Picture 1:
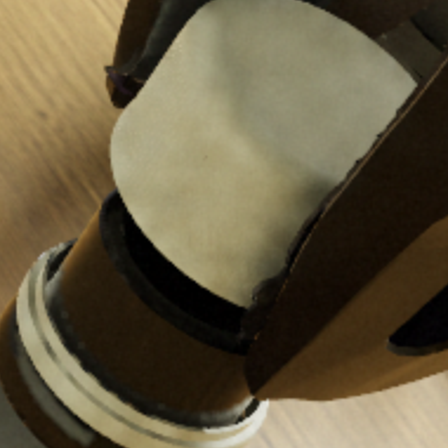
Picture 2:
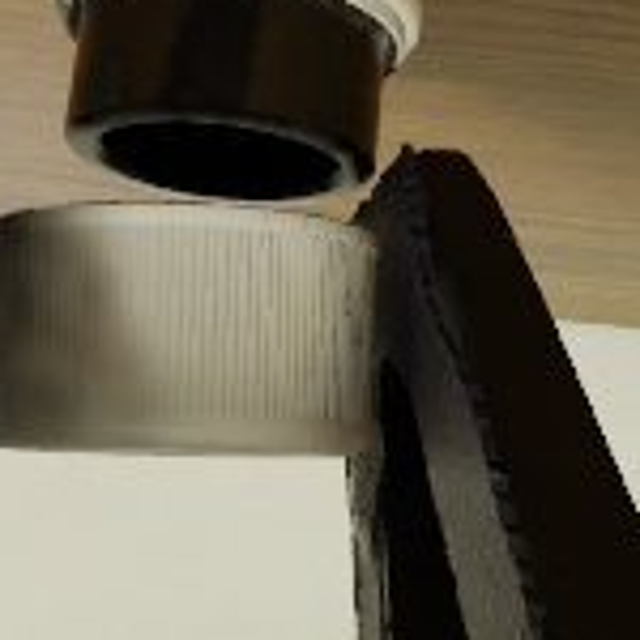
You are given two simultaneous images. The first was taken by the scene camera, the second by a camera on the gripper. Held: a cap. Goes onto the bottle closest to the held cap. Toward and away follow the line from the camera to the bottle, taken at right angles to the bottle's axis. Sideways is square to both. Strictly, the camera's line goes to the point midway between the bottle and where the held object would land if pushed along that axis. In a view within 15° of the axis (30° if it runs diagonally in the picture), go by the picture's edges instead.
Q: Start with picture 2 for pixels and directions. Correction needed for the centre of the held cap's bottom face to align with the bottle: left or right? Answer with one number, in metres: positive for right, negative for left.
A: 0.0022

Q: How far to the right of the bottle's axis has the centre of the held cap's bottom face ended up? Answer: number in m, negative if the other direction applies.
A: -0.0022

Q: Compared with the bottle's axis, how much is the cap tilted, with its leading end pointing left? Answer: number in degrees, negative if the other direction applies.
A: 5

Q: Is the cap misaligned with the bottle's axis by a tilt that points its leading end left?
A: Yes

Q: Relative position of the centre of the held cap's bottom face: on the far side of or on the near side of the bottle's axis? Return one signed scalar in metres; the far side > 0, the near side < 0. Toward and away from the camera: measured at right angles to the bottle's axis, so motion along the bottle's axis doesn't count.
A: -0.0017

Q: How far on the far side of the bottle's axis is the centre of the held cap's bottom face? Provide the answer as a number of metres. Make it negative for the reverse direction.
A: -0.0017

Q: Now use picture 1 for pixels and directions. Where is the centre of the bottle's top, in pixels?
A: [208, 261]

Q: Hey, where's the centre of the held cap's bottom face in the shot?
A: [241, 200]

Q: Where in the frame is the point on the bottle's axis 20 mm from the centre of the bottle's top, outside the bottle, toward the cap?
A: [317, 115]

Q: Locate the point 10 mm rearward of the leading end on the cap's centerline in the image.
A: [293, 133]

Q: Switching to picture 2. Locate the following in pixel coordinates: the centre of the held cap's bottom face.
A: [180, 235]

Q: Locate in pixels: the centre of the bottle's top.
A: [218, 164]

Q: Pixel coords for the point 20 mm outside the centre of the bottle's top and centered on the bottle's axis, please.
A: [188, 421]

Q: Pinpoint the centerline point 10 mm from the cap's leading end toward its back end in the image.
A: [176, 368]

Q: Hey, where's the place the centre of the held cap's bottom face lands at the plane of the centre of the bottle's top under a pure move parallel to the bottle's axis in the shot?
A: [190, 154]

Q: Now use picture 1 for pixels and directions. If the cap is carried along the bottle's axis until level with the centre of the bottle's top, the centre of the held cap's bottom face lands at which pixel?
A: [209, 245]

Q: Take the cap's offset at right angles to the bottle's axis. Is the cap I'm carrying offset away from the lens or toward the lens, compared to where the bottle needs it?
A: It's offset away from the lens.
